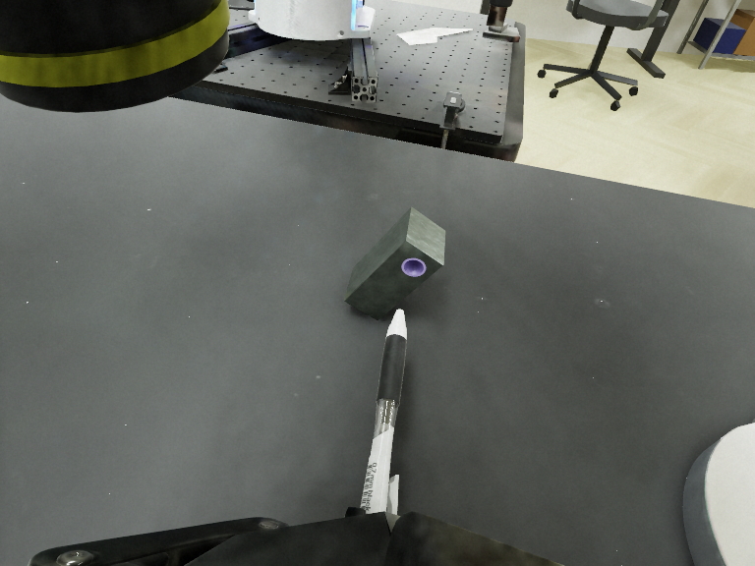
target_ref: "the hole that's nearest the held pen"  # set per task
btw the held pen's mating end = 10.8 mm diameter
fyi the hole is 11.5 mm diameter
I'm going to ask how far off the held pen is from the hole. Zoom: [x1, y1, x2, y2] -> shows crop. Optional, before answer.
[330, 220, 470, 360]
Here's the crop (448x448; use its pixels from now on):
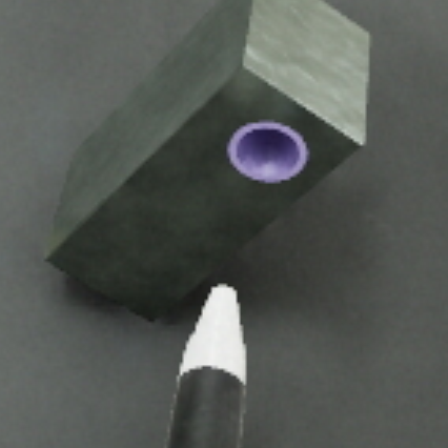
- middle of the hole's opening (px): (267, 152)
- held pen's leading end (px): (223, 292)
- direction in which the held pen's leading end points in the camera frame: [0.14, -0.74, 0.66]
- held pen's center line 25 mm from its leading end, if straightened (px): (205, 411)
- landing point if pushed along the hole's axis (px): (243, 160)

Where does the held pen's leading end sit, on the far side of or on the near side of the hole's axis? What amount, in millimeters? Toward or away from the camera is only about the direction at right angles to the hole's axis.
far side, 2.7 mm

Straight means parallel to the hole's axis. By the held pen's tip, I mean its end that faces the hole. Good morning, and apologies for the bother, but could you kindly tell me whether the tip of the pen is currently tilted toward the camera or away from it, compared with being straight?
Toward
